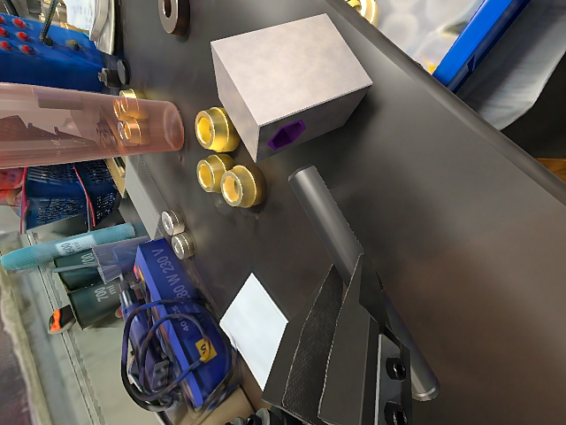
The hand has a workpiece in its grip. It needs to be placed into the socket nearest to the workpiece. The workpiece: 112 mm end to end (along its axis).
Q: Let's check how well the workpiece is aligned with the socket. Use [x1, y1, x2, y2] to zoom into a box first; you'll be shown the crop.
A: [220, 80, 440, 300]
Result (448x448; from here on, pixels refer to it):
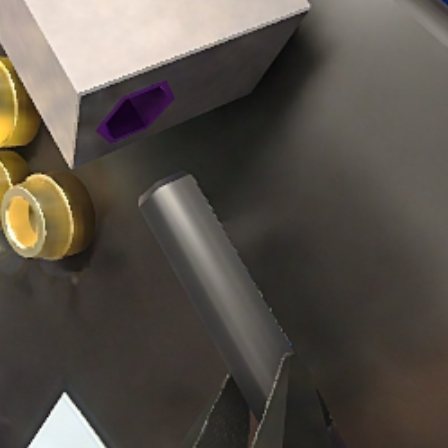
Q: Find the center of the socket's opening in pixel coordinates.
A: [136, 114]
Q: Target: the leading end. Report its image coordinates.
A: [163, 186]
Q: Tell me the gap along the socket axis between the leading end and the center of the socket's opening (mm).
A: 20
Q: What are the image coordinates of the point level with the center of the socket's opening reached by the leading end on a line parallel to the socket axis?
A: [125, 121]
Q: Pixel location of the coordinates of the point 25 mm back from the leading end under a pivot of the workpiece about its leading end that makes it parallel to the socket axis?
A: [214, 273]
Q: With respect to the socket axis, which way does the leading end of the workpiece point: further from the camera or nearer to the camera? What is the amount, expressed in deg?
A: 1 degree further
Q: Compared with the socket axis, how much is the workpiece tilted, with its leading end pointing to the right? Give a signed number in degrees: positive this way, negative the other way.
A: 1
